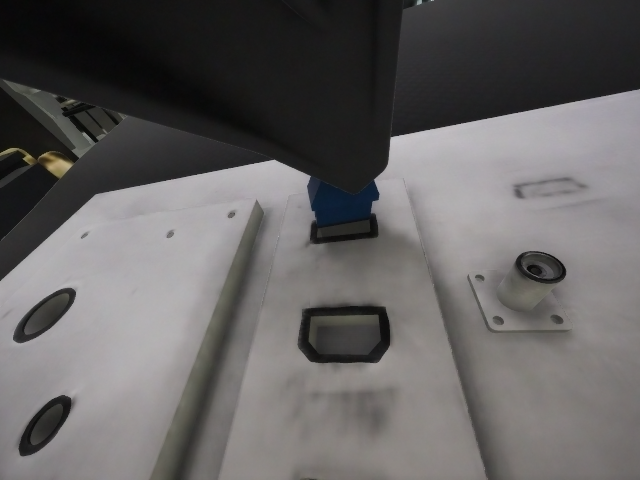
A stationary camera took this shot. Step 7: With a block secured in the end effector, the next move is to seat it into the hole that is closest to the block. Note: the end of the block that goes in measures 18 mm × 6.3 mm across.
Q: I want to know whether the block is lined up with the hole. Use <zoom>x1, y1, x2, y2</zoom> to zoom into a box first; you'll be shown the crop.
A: <zoom>290, 160, 410, 280</zoom>
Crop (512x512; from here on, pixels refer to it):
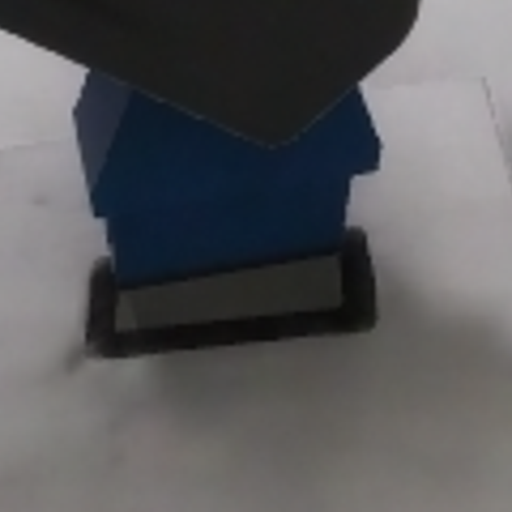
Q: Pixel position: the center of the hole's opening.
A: [224, 288]
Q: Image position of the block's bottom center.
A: [221, 244]
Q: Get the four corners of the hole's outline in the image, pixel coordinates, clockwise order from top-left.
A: [117, 270], [336, 244], [343, 307], [110, 332]
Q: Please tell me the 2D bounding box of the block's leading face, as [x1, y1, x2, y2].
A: [106, 199, 340, 292]
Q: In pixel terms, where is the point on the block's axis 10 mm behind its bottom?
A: [222, 152]
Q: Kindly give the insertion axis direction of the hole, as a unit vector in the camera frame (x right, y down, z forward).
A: [0.24, 0.64, 0.73]
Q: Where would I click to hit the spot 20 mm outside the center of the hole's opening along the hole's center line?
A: [177, 92]
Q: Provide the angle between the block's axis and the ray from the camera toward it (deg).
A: 42.1 deg
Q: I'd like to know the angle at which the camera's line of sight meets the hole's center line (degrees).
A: 44.4 deg
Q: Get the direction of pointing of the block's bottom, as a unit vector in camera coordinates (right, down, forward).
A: [0.06, 0.59, 0.80]
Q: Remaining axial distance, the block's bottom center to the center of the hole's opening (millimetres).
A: 4.5 mm
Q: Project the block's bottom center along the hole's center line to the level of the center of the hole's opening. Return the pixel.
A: [229, 282]
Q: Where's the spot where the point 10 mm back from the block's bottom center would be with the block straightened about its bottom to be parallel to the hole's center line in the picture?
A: [198, 147]
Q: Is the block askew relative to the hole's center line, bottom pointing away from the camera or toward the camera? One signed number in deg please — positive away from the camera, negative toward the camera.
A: 5.7
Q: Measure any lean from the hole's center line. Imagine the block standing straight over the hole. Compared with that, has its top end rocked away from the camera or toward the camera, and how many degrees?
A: Toward the camera, 5.7 degrees.
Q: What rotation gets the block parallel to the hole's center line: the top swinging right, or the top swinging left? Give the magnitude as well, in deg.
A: left, 9.4 deg
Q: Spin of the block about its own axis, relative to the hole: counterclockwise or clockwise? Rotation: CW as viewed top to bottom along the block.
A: counterclockwise
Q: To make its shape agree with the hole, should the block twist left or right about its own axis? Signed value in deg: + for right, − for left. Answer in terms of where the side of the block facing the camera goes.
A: -13.1
